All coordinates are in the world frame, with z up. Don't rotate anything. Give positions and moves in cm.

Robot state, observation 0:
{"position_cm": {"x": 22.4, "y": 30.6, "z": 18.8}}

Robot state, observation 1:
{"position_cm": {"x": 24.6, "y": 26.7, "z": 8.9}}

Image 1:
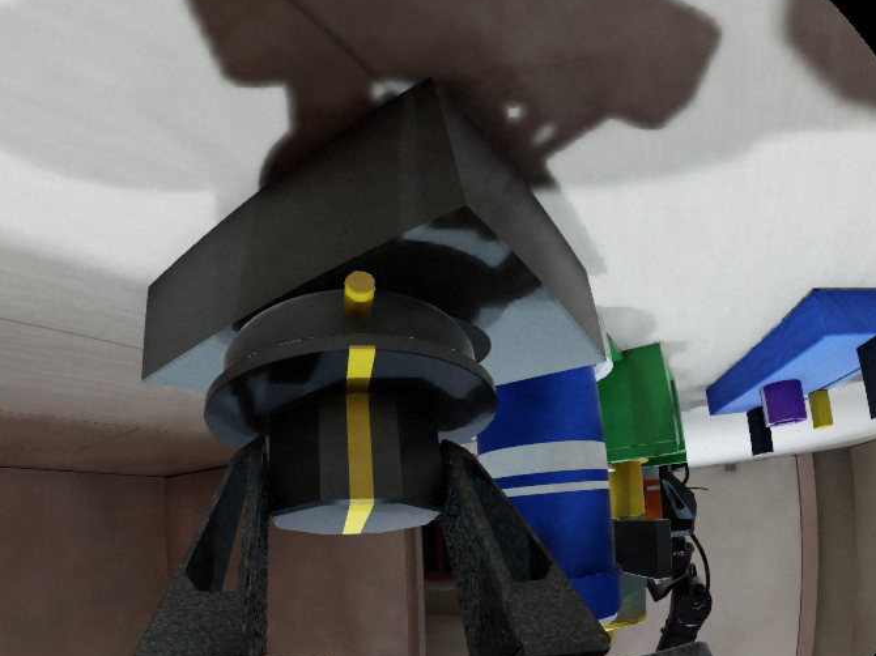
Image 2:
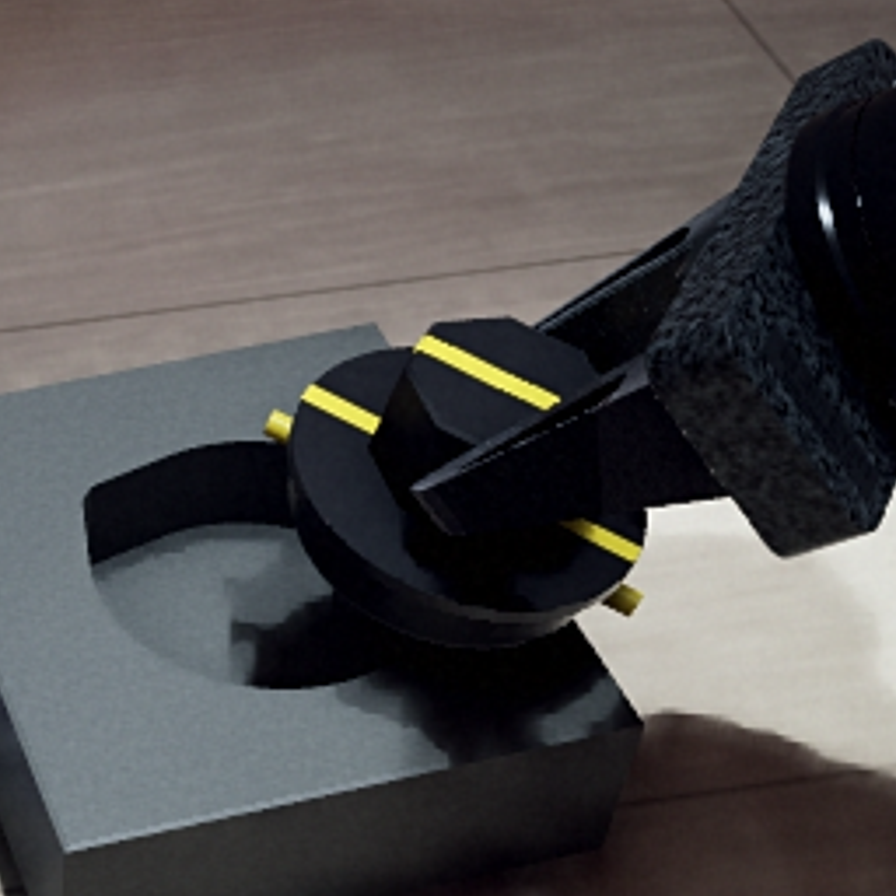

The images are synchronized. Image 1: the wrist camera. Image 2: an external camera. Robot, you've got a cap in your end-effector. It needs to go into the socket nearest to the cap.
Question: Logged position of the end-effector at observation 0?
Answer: {"x": 22.4, "y": 30.6, "z": 18.8}

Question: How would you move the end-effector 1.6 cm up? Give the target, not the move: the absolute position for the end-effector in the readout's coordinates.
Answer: {"x": 24.6, "y": 26.7, "z": 10.5}
